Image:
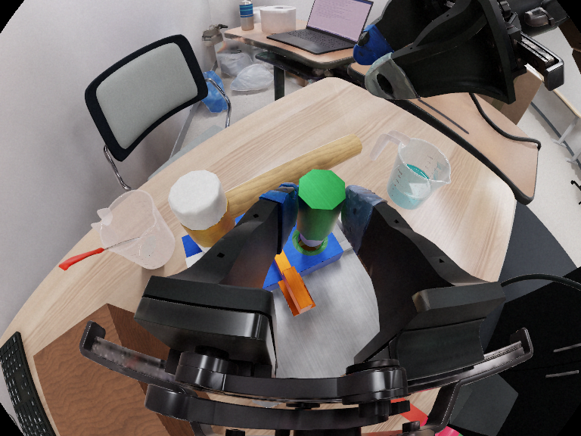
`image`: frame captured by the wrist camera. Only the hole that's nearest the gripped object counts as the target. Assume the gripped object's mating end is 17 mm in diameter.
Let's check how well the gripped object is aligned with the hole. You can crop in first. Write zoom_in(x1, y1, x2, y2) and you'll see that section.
zoom_in(230, 180, 350, 300)
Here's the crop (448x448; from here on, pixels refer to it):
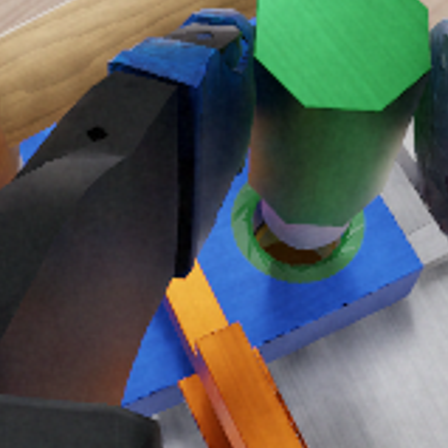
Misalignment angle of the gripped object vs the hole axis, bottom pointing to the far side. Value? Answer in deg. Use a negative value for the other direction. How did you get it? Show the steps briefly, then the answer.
Bottom at (305, 213)
50 mm back along its center line: (332, 83)
If it were straight, that would be at (333, 53)
The difference has a component of 28.7 px to the near side
At about 5.85 px/mm, that's 28.7 / 5.85 = 4.9 mm
Its upper end leans asin(4.9 / 50) = 6° that way, so its bottom points to the far side
Final answer: 6
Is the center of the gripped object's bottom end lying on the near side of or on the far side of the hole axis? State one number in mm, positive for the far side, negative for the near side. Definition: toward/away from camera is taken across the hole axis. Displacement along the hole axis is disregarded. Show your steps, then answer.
Bottom at (305, 213), hole at (298, 220)
Gap along the axis ≈ 9.8 mm
Pushed straight in, it lands at (301, 235)
Its miss has a component of 14.3 px to the near side
Scale that way ≈ 4.55 px/mm
Offset = 14.3 / 4.55 = 3.1 mm
Final answer: -3.1
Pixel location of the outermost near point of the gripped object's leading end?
(298, 250)
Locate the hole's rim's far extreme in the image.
(306, 177)
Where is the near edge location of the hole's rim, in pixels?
(290, 265)
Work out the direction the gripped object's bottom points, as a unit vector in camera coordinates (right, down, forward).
[0.01, 0.43, 0.90]
